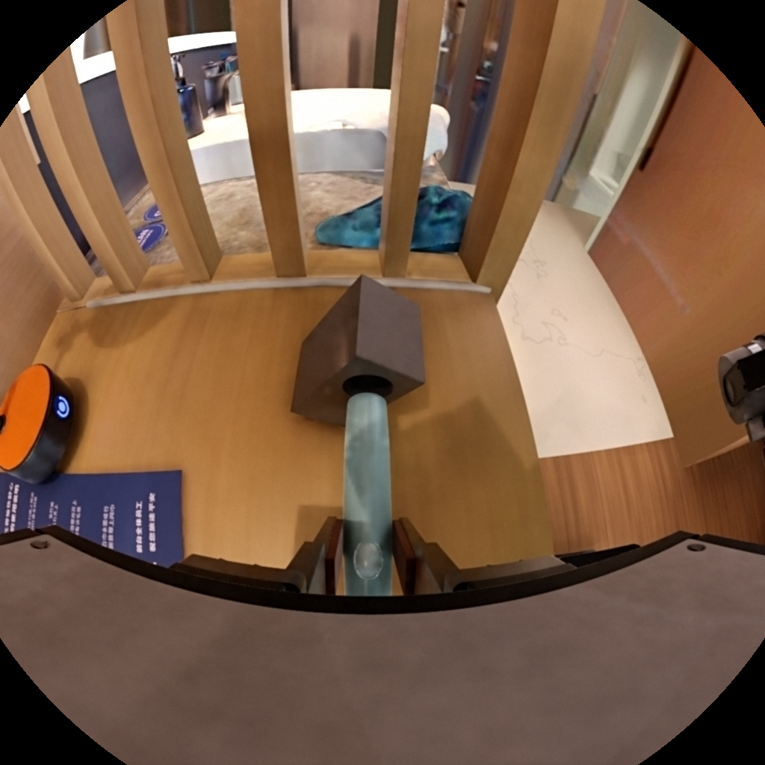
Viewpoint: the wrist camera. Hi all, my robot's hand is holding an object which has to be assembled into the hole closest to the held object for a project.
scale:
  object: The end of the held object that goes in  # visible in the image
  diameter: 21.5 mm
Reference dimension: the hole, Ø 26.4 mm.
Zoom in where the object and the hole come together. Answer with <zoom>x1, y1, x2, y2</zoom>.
<zoom>250, 330, 490, 570</zoom>
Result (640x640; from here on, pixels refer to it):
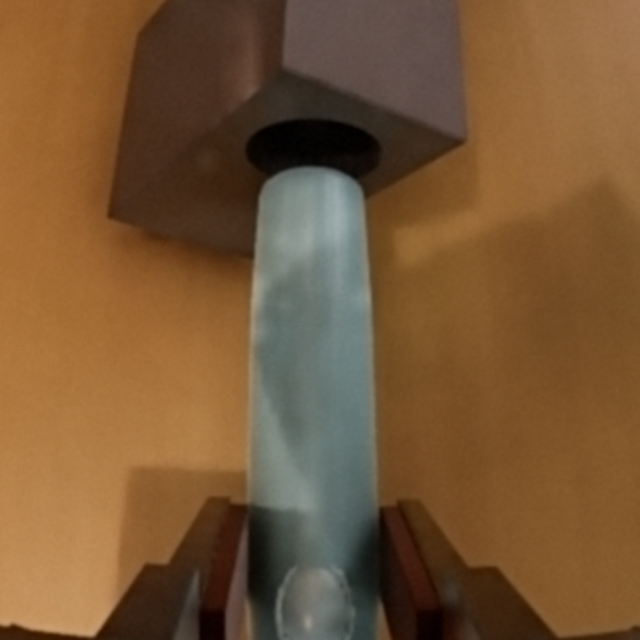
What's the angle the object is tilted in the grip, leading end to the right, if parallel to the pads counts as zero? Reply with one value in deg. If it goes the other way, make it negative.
-1
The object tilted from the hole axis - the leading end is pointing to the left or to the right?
Left
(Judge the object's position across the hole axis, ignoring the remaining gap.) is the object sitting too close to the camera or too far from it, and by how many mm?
too far from the camera, 3 mm
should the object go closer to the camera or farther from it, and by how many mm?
closer to the camera, 3 mm
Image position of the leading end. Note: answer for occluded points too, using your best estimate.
(311, 184)
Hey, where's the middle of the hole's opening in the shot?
(313, 154)
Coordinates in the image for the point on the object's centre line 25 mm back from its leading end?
(311, 308)
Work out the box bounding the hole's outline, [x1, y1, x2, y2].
[245, 118, 382, 184]
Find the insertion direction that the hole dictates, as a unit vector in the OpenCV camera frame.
[0.01, -0.87, 0.49]
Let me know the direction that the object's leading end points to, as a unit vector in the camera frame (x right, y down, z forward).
[-0.02, -0.87, 0.49]
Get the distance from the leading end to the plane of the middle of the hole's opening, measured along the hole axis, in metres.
0.005
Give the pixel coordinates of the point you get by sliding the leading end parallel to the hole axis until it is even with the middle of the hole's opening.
(312, 161)
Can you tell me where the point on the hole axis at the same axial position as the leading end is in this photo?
(313, 177)
